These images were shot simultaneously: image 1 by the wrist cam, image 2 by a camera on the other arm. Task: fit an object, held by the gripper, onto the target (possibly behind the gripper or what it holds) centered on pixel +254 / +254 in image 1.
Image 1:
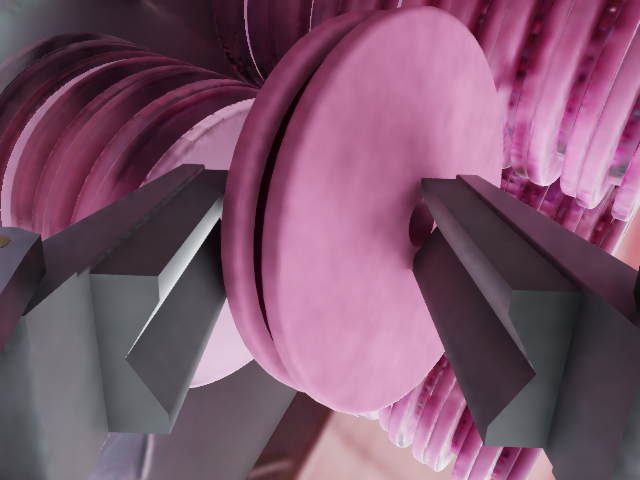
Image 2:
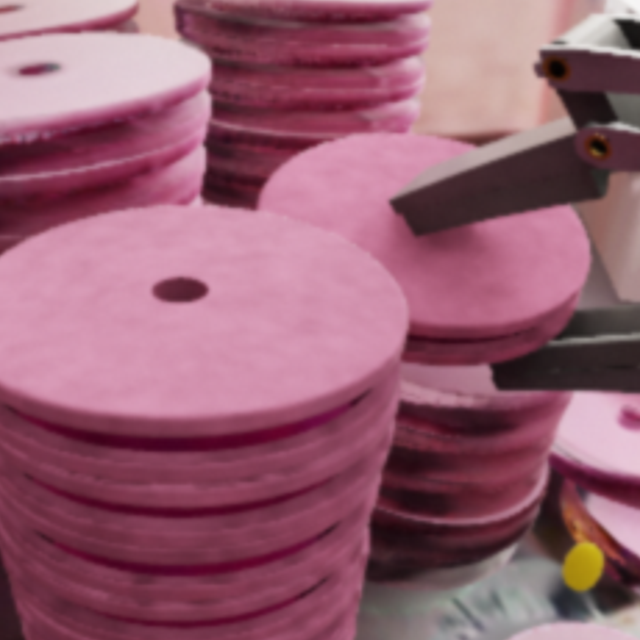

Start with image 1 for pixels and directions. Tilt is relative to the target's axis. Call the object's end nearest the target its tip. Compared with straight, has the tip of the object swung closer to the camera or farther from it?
farther
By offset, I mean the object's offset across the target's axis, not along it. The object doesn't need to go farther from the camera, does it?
Yes, it does.
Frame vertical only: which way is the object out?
Toward the top
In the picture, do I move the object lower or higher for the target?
Move it lower in the picture.
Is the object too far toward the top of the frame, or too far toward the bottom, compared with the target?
Too far toward the top
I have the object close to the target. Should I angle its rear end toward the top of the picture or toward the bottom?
Bottom
